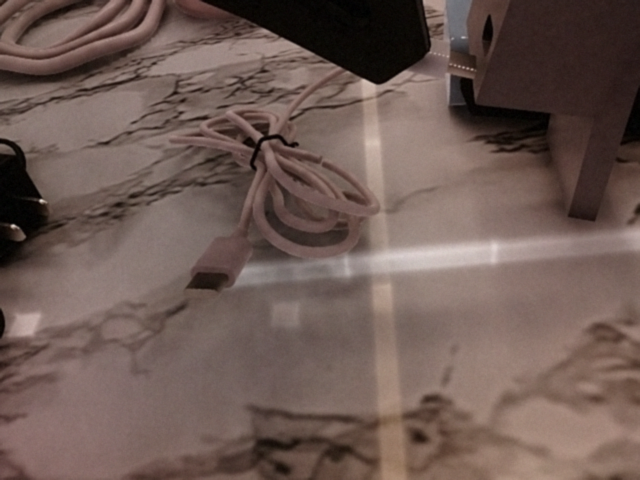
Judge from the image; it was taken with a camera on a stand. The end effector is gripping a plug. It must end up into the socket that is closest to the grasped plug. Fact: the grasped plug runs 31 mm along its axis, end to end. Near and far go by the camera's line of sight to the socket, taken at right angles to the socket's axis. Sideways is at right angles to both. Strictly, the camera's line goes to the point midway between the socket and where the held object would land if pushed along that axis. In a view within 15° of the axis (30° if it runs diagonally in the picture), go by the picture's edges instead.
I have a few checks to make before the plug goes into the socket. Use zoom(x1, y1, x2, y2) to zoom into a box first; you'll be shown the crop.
zoom(360, 0, 550, 190)
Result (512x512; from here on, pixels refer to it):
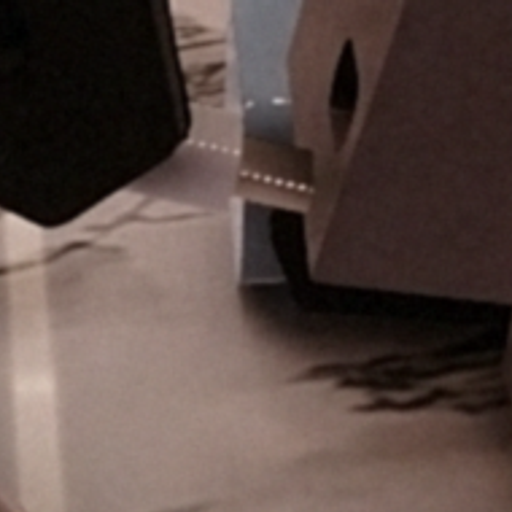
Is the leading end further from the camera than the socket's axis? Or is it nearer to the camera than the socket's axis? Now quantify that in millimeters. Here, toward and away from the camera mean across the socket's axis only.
0 mm
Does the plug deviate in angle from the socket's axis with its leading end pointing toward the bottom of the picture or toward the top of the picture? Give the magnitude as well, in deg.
down, 6°
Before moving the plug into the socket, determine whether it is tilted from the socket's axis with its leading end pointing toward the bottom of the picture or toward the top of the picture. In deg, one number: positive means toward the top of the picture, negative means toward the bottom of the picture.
-6
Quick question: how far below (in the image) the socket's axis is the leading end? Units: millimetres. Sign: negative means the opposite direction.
8
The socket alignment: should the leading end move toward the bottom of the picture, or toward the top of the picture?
up
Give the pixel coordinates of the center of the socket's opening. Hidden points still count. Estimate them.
[343, 95]
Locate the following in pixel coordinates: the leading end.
[309, 181]
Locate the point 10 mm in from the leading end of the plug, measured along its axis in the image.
[203, 157]
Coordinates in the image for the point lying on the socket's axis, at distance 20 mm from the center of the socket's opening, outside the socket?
[122, 70]
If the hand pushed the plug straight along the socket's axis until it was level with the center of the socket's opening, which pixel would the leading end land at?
[325, 183]
